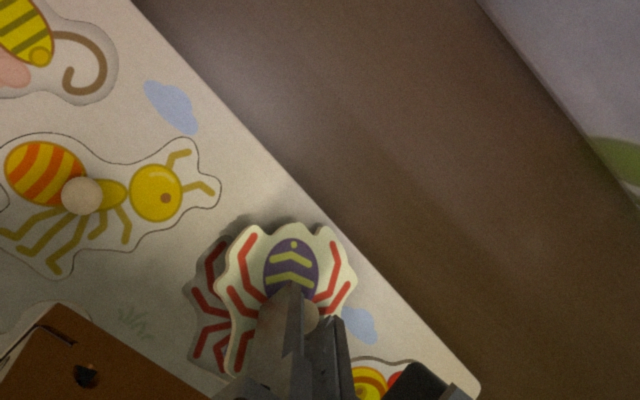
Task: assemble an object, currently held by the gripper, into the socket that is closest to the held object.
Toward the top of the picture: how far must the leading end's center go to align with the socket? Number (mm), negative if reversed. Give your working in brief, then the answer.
Leading end at (288, 303), socket at (258, 307)
Gap along the axis ≈ 16.1 mm
Pushed straight in, it lands at (276, 289)
Its miss has a component of 16.2 px toward the top of the picture
Scale that way ≈ 2.4 px/mm
Offset = 16.2 / 2.4 = 6.8 mm
=> -6.8
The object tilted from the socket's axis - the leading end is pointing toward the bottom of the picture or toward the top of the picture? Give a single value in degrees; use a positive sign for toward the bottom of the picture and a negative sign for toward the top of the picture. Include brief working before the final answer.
Leading end at (288, 303)
10 mm back along its center line: (302, 304)
If it were straight, that would be at (296, 313)
The difference has a component of 7.3 px toward the top of the picture
At about 2.67 px/mm, that's 7.3 / 2.67 = 2.7 mm
Its rear end leans asin(2.7 / 10) = 16° that way, so its leading end points toward the bottom of the picture
=> 16
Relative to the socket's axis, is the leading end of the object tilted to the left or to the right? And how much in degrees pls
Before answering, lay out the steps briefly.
Leading end at (288, 303)
10 mm back along its center line: (302, 304)
If it were straight, that would be at (296, 313)
The difference has a component of 6.5 px to the right
At about 2.71 px/mm, that's 6.5 / 2.71 = 2.4 mm
Its rear end leans asin(2.4 / 10) = 14° that way, so its leading end points to the left
=> Left, 14°
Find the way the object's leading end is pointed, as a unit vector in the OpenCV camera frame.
[-0.54, 0.12, 0.83]
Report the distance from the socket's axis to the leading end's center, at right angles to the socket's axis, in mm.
10.3 mm
